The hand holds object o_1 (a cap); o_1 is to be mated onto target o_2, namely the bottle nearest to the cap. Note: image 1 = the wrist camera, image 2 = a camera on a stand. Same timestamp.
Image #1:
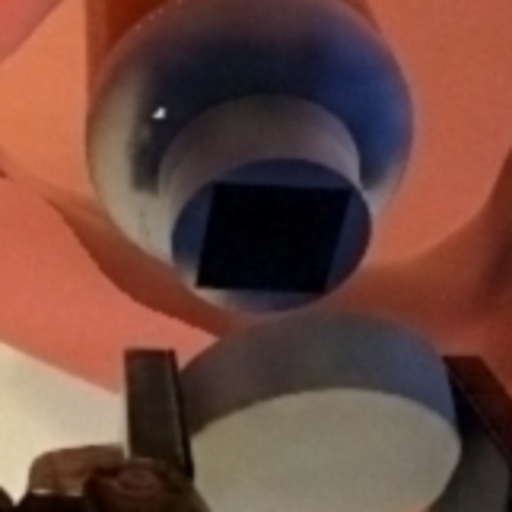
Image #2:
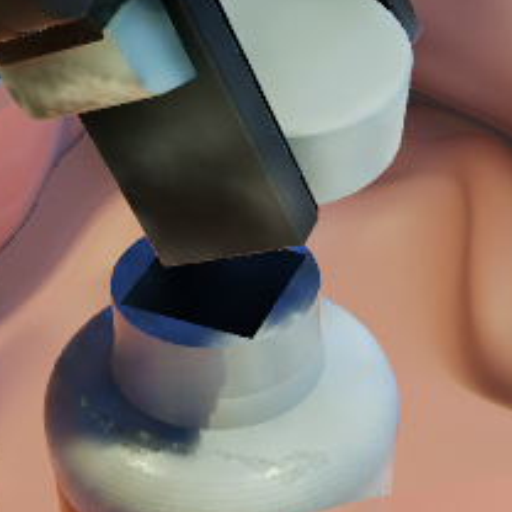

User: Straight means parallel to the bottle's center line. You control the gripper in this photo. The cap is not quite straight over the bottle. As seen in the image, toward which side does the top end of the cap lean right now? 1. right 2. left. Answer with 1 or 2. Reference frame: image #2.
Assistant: 1

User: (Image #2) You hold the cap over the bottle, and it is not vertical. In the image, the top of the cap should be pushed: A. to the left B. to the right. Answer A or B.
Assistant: A

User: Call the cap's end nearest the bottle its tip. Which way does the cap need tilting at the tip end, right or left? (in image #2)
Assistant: Right

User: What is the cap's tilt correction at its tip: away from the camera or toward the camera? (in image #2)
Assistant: The tip needs 4° toward the camera.

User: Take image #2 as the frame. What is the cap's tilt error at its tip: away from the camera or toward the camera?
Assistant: The tip is off by 4° away from the camera.

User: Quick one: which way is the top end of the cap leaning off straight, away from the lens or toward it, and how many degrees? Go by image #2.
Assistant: Toward the lens, 4°

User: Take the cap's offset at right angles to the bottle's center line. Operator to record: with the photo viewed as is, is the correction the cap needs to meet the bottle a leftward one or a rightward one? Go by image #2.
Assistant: Leftward
